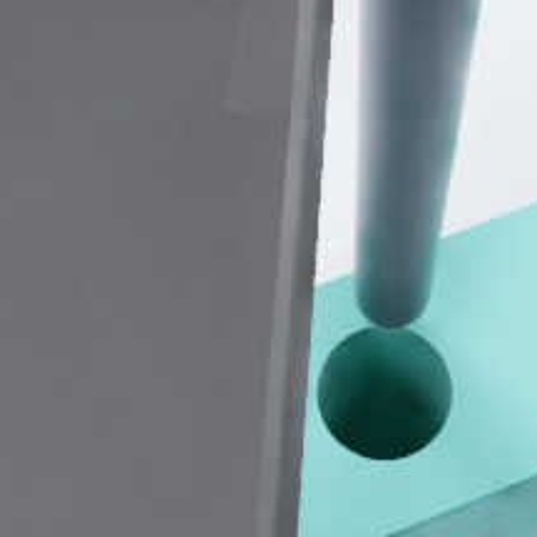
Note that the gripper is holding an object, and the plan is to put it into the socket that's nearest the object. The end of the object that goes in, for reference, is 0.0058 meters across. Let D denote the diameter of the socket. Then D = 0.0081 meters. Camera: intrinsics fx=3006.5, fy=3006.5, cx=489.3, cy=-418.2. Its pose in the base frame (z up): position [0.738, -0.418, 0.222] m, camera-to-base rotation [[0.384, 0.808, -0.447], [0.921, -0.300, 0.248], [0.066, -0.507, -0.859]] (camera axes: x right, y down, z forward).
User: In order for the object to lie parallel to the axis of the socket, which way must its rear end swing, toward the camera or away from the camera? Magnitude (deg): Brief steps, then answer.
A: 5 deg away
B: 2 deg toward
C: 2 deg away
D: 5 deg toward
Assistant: If it were straight, the object would be seen about 17° from end-on
It's seen about 22° from end-on
Its rear end leans 22 - 17 = 5° away from the camera, so its bottom points toward the camera
So: D
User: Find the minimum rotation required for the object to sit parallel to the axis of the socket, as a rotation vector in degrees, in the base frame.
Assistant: [2, 5, 0]
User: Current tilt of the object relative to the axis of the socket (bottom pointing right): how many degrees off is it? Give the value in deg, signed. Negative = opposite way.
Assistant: 1
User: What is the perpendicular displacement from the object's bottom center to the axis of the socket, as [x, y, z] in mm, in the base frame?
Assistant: [4.0, -1.9, 0.0]
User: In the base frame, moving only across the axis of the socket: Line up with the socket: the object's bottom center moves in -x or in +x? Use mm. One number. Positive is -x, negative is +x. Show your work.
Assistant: Move right ≈ 0.3 mm, along [0.48, 0.88, 0.00]
Move away from the camera ≈ -4.4 mm, along [-0.88, 0.48, 0.00]
x: 0.3 × 0.48 + -4.4 × -0.88 = 4.0 mm
So: -4.0
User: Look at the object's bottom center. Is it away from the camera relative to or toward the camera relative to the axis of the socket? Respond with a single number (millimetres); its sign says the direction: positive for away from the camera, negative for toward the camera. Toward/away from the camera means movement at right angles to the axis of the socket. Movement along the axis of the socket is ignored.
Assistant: 4.4
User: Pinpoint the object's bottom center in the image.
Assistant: (390, 305)
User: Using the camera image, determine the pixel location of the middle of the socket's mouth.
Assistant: (384, 392)
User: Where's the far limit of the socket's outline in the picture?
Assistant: (393, 325)
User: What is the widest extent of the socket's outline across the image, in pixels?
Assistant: 136 px
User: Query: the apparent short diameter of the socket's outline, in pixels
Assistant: 134 px
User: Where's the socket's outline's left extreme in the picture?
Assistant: (317, 383)
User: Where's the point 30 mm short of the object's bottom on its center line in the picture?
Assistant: (412, 79)
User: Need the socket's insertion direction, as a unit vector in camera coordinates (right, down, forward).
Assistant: [-0.07, 0.51, 0.86]
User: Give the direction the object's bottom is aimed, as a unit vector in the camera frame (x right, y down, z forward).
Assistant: [-0.06, 0.58, 0.81]
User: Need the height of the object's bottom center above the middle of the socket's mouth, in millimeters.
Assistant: 3.0 mm
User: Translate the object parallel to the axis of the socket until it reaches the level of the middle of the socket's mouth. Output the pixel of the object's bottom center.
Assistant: (388, 320)
